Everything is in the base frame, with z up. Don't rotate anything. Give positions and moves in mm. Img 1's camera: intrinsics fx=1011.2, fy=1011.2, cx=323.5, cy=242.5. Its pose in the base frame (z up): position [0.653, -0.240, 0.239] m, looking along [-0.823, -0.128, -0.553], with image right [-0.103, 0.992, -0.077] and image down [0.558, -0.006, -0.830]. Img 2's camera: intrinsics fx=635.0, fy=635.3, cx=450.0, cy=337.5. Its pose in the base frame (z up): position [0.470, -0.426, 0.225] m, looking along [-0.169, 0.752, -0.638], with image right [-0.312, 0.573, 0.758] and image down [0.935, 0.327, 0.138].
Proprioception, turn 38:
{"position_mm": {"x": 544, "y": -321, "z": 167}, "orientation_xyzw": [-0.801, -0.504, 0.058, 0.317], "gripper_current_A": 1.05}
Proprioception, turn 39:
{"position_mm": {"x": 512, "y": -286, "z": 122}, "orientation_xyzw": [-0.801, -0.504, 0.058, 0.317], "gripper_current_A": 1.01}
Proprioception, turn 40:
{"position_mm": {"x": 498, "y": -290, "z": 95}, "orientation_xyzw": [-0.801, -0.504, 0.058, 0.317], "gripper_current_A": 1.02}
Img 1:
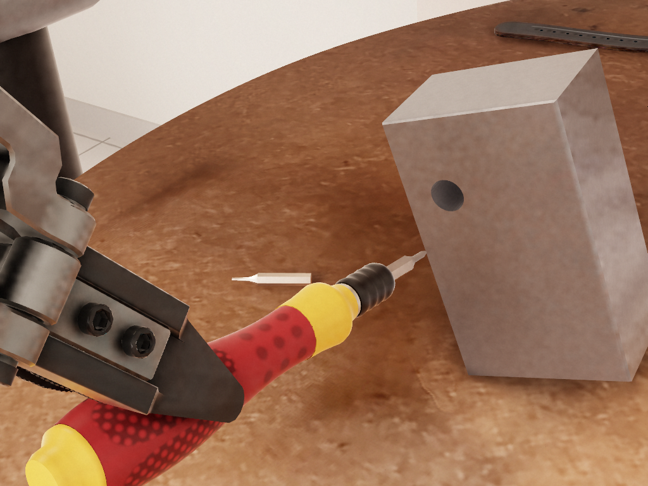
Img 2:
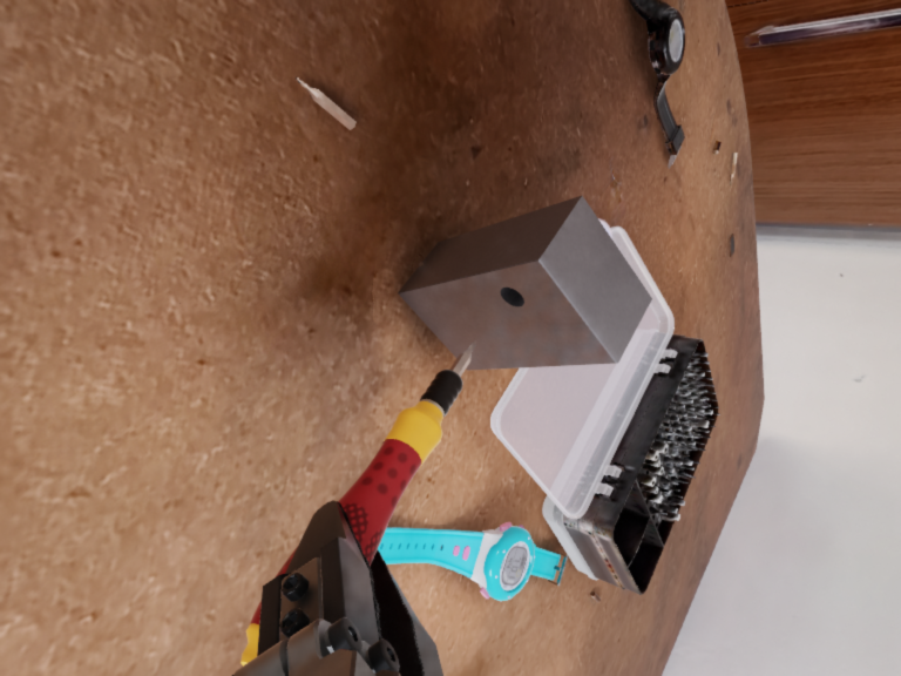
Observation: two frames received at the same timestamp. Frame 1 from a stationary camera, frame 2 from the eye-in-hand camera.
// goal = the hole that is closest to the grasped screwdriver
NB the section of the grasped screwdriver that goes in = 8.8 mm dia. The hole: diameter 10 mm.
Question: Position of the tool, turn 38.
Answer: {"x": 544, "y": -321, "z": 167}
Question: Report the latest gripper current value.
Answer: 1.02 A
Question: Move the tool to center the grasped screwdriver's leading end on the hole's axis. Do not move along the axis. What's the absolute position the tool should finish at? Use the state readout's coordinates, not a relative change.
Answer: {"x": 497, "y": -293, "z": 100}
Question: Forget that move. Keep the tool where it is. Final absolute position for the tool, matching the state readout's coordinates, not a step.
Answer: {"x": 498, "y": -290, "z": 95}
